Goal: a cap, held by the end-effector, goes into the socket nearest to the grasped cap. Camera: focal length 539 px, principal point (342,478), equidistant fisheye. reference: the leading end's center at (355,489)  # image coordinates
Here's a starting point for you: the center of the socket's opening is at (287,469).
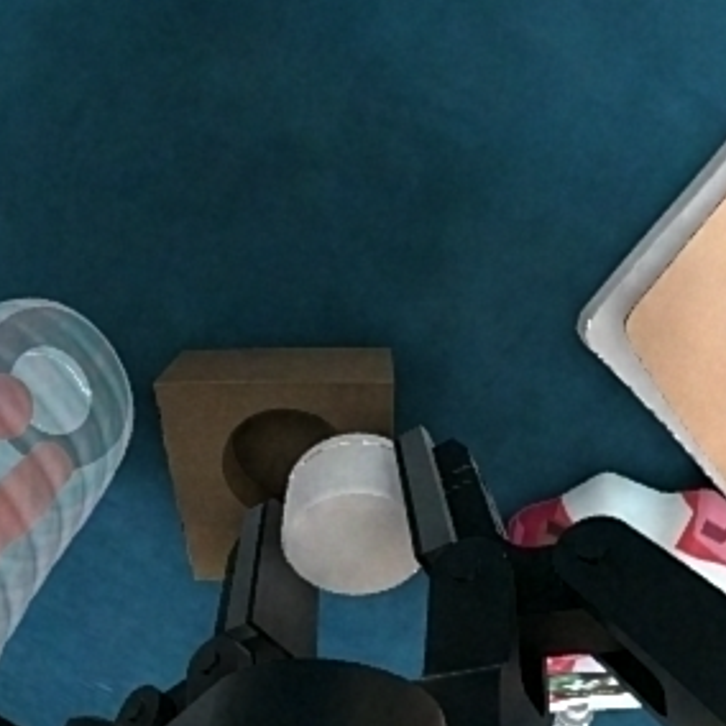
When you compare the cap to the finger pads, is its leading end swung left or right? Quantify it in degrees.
0°

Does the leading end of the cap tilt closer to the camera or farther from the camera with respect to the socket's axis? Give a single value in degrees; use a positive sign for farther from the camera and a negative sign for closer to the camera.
-5

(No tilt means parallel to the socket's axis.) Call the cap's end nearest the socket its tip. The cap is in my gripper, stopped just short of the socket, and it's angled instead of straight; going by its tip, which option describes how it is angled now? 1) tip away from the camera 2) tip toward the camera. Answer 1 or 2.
2

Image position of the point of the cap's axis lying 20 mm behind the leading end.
(358,548)

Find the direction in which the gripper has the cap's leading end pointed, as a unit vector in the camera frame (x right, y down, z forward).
[-0.01, -0.60, 0.80]

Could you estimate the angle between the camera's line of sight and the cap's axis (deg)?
38°

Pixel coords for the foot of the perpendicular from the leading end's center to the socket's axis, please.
(284,481)

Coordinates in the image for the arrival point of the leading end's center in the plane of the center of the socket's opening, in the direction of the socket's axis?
(356,477)

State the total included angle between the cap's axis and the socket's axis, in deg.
6°
